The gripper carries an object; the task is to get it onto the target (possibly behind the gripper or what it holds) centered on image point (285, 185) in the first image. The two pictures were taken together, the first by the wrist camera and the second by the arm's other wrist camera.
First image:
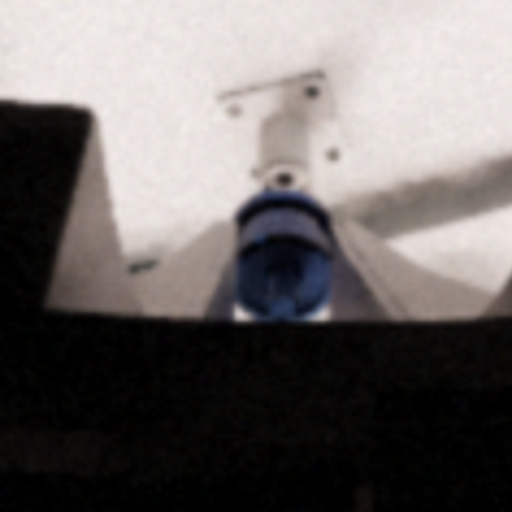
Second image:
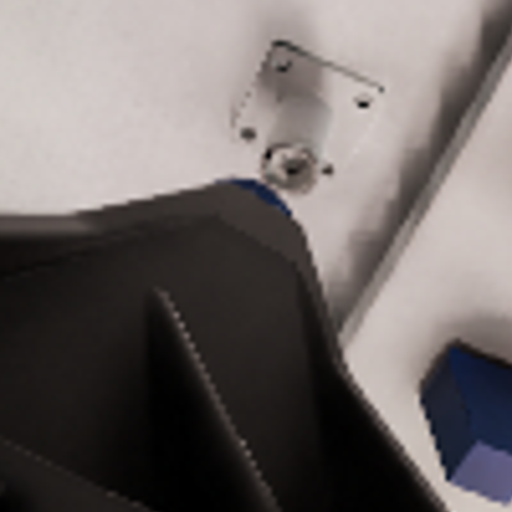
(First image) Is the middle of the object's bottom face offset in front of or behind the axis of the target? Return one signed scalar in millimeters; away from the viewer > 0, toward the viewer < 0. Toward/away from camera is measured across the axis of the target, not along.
-3.7
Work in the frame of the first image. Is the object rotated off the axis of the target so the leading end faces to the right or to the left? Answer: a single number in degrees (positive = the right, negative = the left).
0
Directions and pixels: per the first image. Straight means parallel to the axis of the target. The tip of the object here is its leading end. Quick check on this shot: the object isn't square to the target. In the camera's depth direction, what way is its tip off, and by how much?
Away from the camera, 12°
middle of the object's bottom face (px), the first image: (281, 235)
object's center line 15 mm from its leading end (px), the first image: (283, 282)
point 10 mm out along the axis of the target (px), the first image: (286, 224)
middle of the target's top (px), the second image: (289, 171)
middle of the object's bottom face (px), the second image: (243, 229)
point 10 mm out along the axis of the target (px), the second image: (278, 210)
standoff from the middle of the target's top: 17.8 mm
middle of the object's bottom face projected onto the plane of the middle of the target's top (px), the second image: (265, 158)
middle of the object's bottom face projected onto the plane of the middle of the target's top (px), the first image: (280, 165)
